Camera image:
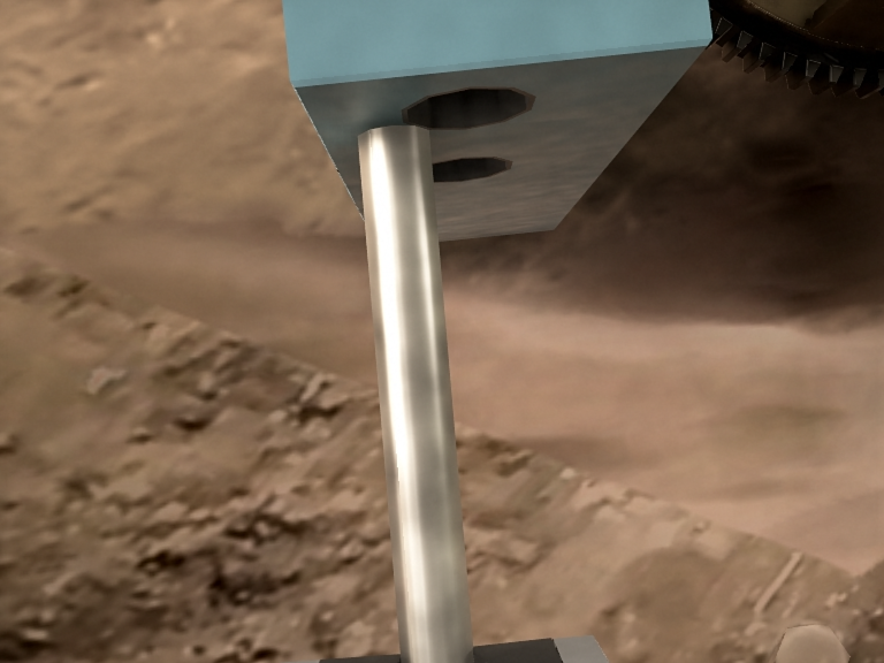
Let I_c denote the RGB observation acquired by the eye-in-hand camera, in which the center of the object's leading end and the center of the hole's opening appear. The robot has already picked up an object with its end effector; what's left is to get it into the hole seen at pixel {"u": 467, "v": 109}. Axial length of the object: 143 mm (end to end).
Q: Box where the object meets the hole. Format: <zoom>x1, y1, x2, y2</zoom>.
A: <zoom>50, 20, 550, 520</zoom>
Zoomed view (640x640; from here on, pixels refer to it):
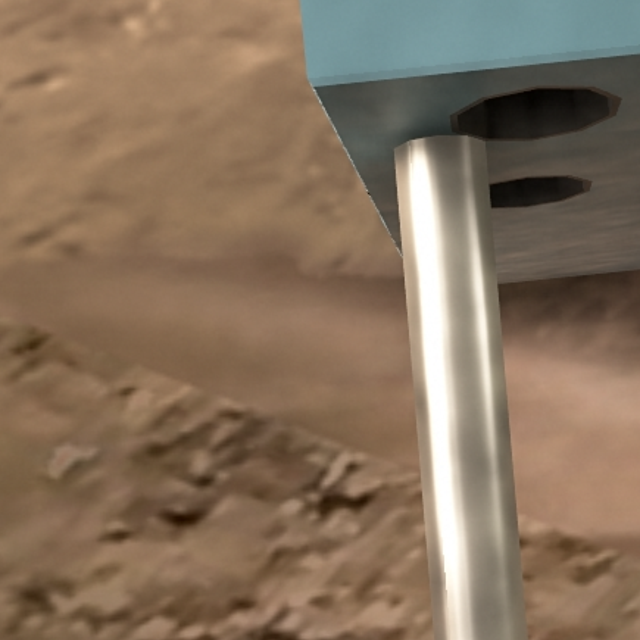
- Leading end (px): (440, 149)
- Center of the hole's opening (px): (534, 115)
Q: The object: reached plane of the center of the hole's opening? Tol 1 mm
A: Yes
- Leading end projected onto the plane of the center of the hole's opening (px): (439, 142)
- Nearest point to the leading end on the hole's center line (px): (535, 122)
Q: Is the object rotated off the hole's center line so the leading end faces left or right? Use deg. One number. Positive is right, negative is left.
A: 1
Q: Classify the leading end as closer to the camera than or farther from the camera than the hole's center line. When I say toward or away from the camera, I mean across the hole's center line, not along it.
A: Farther
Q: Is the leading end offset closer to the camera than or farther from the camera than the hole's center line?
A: Farther
